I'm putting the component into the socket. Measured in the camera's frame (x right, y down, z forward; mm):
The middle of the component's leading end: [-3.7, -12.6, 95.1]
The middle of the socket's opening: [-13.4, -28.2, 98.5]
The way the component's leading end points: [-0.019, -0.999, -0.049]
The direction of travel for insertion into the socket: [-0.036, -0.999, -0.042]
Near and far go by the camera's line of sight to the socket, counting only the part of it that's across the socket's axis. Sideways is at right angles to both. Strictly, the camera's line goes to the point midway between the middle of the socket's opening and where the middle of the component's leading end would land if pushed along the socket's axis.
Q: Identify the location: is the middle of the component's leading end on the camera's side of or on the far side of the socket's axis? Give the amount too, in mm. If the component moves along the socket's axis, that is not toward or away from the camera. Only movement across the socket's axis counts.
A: 4.8 mm to the camera's side

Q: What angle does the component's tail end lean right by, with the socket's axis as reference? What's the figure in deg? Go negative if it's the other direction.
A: -1

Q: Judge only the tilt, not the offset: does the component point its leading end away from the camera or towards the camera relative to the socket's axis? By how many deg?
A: 1° towards

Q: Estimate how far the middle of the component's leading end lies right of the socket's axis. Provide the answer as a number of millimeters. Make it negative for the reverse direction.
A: +8.8
